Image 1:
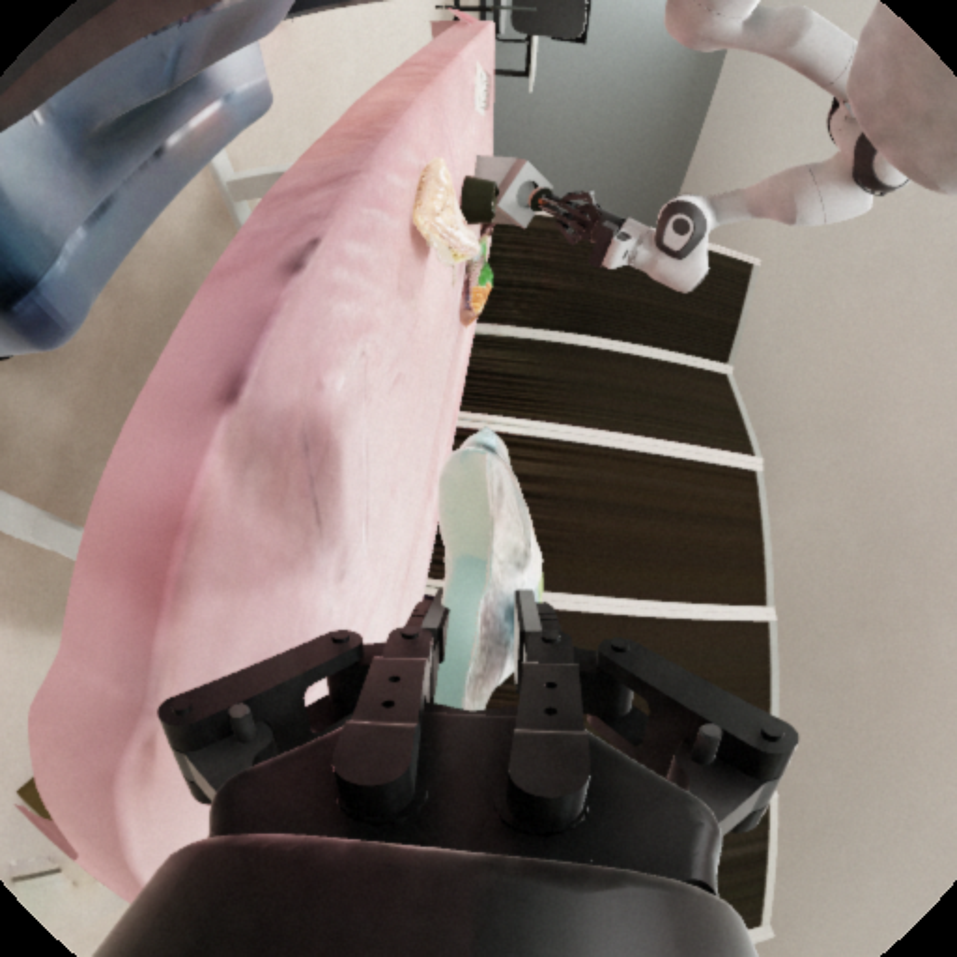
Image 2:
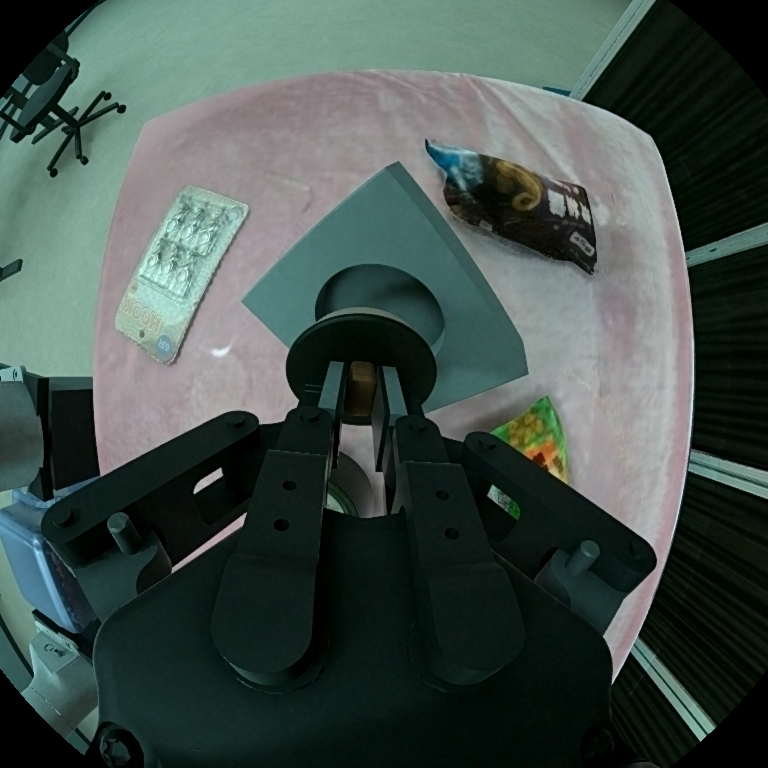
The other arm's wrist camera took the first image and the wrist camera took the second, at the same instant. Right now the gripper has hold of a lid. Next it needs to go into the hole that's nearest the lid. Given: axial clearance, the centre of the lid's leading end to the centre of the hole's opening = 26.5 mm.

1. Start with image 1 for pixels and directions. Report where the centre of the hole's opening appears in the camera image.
(528,194)
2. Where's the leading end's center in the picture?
(537,197)
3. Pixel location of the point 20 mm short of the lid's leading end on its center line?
(544,201)
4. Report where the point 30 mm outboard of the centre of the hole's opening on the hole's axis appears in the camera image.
(538,197)
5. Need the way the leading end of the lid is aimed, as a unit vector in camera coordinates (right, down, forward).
[-0.61, -0.74, 0.28]
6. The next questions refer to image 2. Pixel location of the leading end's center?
(361,357)
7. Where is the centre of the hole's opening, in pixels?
(377,325)
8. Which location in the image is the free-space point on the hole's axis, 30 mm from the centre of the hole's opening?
(360,364)
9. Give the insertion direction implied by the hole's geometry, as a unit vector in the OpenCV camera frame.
[0.22, -0.68, 0.70]
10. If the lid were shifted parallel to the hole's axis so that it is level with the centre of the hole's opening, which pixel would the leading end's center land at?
(376,323)
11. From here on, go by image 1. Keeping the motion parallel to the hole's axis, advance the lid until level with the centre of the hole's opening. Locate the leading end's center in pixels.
(528,194)
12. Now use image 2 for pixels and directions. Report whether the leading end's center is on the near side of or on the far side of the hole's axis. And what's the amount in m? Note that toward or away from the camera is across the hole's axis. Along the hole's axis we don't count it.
near side, 0.0009 m
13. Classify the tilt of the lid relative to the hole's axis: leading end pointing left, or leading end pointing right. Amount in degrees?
left, 13°
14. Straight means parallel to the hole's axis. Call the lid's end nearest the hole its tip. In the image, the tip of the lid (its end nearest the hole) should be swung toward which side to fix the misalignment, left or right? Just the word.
right
